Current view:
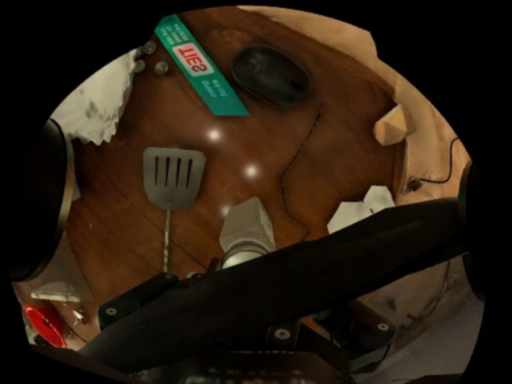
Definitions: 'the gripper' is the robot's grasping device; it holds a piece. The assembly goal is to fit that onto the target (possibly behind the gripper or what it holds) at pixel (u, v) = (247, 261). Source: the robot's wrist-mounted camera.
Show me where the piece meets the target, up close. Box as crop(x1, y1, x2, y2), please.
crop(180, 210, 280, 310)
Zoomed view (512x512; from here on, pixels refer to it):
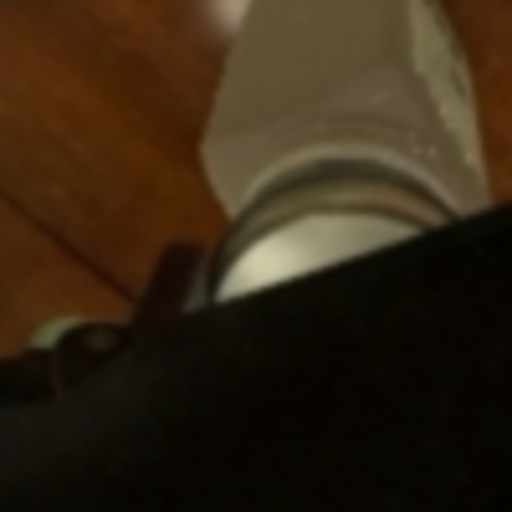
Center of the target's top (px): (346, 261)
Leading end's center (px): (349, 298)
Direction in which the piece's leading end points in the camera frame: [-0.01, -0.20, 0.98]
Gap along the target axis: 10 mm
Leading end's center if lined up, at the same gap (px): (345, 297)
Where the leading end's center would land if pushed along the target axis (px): (350, 263)

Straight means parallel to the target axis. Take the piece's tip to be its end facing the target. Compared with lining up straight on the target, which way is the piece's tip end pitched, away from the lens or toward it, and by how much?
Away from the lens, 4°
